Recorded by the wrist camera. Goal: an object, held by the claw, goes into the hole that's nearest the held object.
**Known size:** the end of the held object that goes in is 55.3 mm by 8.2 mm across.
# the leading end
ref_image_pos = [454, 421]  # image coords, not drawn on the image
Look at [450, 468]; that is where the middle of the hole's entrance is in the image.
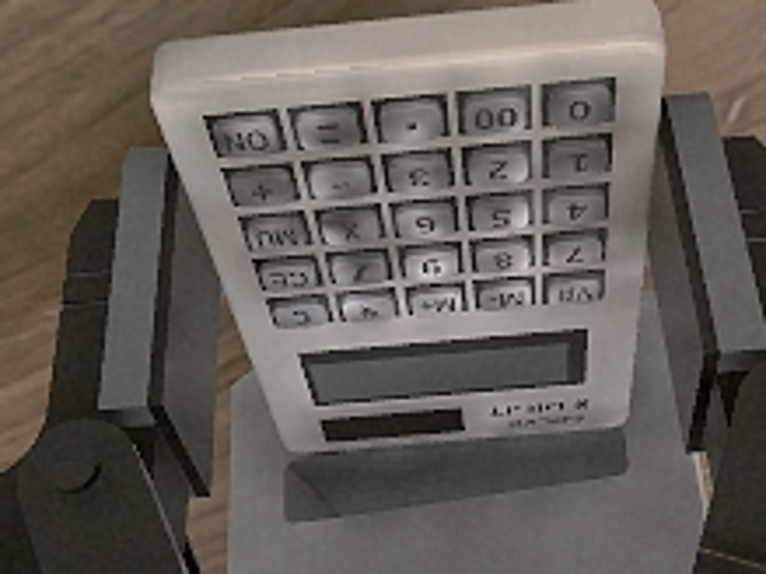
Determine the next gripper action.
Tilt the object's rear end 10° to the left and 4° toward the bottom of the picture, pivoting on its leading end. Shift the object 3 mm to the left and 5 mm toward the bottom of the picture. Then slide it straight in.
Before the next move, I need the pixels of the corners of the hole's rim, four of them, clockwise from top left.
[284, 462], [621, 409], [630, 474], [284, 525]
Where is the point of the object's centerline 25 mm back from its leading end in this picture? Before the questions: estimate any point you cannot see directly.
[443, 342]
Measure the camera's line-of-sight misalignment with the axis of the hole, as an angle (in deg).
26
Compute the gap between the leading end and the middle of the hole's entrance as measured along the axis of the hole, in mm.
8
